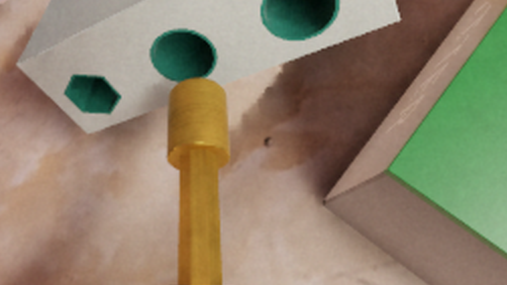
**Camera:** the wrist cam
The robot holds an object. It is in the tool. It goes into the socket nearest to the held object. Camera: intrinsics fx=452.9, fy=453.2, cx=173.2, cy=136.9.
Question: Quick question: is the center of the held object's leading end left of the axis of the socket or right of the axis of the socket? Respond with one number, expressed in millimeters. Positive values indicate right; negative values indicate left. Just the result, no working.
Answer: 5.6

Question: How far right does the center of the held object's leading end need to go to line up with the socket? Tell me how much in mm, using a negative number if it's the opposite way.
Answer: -5.6

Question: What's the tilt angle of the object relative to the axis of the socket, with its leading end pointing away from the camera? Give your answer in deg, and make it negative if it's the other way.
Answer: -10

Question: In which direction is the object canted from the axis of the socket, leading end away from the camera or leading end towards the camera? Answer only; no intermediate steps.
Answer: Towards

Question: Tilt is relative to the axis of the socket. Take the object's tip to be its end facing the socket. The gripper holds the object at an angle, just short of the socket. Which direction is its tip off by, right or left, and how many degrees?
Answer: Left, 6 degrees
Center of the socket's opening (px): (183,57)
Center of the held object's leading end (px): (197,92)
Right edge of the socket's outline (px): (213,61)
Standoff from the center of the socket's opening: 14.3 mm
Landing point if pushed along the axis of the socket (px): (201,61)
